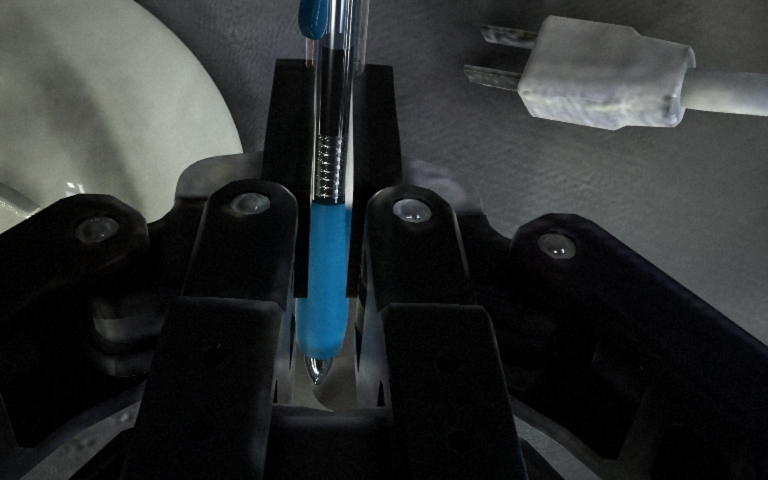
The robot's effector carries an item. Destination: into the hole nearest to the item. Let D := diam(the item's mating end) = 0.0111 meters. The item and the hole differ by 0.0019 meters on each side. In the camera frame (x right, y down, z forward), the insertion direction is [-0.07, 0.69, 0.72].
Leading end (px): (317, 380)
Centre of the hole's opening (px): (344, 384)
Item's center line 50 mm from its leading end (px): (326, 206)
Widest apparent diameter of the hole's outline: 66 px
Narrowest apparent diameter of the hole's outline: 55 px
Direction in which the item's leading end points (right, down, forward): [-0.08, 0.76, 0.64]
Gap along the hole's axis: 1.5 mm
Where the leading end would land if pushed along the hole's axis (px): (317, 384)
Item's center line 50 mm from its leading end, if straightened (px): (321, 225)
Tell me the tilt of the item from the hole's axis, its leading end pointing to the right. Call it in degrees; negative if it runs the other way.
-1
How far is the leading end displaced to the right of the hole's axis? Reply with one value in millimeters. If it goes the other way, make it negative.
-6.1
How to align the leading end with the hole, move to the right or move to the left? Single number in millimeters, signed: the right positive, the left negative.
+6.1
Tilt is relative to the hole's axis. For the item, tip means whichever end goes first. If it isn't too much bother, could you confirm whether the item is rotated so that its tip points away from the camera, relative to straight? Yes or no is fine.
No
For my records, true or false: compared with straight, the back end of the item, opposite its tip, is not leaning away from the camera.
False
